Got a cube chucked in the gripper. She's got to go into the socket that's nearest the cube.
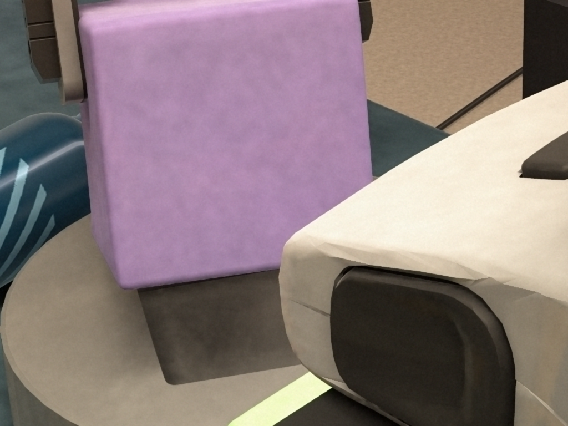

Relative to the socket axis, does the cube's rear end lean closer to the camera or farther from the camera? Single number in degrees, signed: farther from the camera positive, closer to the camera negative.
18

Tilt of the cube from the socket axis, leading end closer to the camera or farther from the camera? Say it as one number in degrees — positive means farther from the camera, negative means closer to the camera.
-18

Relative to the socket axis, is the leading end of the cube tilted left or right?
right

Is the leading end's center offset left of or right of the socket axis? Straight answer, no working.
left

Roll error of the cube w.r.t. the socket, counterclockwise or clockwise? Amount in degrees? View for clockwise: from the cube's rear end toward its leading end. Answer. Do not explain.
0 degrees

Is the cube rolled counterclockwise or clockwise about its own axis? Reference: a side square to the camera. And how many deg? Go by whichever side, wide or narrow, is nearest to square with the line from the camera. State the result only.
counterclockwise, 9 degrees

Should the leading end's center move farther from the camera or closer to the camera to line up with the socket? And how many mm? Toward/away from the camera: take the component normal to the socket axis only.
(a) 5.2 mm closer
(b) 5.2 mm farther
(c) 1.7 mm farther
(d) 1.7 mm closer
c
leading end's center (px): (228, 247)
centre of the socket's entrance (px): (268, 295)
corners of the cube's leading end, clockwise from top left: (92, 239), (322, 208), (378, 256), (120, 293)
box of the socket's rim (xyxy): [124, 215, 427, 387]
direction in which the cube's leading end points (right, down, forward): [0.09, 0.97, 0.21]
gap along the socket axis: 17.8 mm
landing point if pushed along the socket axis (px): (232, 301)
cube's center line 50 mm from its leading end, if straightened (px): (217, 88)
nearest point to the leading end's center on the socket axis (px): (265, 242)
